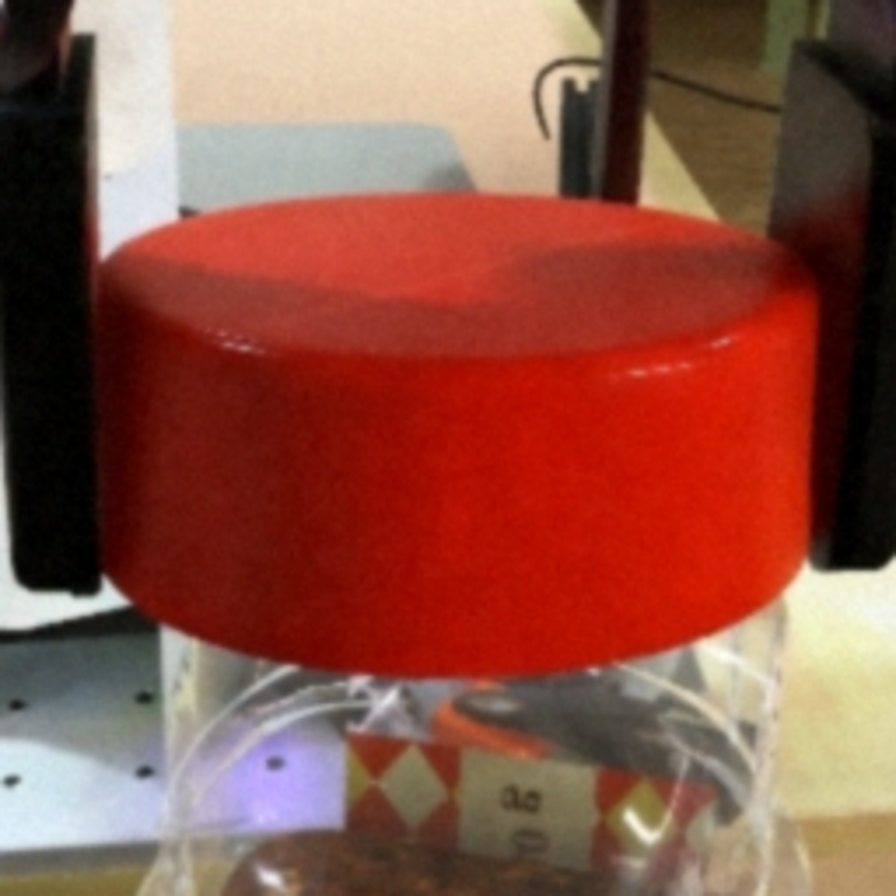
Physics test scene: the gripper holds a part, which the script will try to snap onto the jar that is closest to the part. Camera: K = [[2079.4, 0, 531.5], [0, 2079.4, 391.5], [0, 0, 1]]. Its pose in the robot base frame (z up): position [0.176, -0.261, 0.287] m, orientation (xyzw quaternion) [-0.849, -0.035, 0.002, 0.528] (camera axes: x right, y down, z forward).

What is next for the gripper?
Swing the part's top 9.1° towards the camera, pivoting on its lower end. Move the part 2 mm right and 1 mm towards the camera. Then guide it straight on.

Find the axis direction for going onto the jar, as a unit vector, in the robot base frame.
[0.00, 0.00, -1.00]

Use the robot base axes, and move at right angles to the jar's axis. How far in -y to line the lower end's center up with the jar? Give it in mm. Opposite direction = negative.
1

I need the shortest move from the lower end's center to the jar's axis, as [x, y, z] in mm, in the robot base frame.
[2.0, -1.1, 0.0]

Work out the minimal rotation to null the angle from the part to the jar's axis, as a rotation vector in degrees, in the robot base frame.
[9, 2, 0]

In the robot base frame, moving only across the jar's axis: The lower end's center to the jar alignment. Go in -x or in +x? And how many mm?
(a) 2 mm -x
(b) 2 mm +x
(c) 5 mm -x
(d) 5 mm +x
b

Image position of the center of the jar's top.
[475, 599]

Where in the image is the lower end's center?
[452, 530]

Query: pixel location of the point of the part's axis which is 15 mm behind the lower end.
[453, 348]

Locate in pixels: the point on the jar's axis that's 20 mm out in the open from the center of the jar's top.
[481, 374]

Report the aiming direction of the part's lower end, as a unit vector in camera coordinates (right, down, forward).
[-0.02, 0.96, 0.29]

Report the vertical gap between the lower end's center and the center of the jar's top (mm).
6

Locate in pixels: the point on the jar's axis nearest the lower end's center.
[477, 539]

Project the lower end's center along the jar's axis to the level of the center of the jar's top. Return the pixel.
[451, 591]
